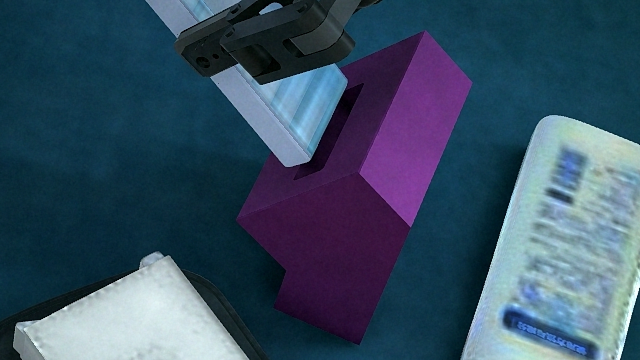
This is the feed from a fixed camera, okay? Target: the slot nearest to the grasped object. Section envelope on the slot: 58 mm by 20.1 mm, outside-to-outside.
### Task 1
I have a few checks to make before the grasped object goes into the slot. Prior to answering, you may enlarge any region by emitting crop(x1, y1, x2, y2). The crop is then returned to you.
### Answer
crop(230, 40, 410, 220)
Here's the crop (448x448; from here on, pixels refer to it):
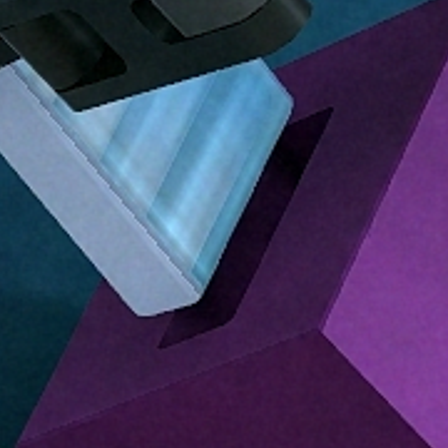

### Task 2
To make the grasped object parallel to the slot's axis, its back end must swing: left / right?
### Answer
Left

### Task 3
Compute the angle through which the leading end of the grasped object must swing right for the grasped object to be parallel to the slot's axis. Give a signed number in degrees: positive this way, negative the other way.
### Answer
5

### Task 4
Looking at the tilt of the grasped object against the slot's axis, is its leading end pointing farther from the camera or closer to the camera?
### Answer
Farther

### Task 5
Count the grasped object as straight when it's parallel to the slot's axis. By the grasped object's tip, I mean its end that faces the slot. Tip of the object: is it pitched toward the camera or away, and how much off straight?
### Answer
Away, 5°

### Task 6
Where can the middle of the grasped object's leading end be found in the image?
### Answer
[220, 211]

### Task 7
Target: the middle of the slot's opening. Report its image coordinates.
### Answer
[246, 226]

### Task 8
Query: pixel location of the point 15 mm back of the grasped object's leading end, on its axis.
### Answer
[174, 154]

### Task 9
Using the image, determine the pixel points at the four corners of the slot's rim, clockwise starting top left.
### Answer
[261, 136], [336, 104], [231, 322], [154, 352]

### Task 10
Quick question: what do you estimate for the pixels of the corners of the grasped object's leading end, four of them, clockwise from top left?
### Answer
[237, 122], [300, 104], [202, 305], [138, 322]

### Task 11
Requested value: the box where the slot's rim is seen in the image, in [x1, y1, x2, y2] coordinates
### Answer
[154, 104, 336, 352]

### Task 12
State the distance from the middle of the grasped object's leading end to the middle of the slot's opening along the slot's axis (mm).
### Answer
5

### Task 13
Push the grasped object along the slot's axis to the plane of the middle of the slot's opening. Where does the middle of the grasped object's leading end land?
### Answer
[238, 230]

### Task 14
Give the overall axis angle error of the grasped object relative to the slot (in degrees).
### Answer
6
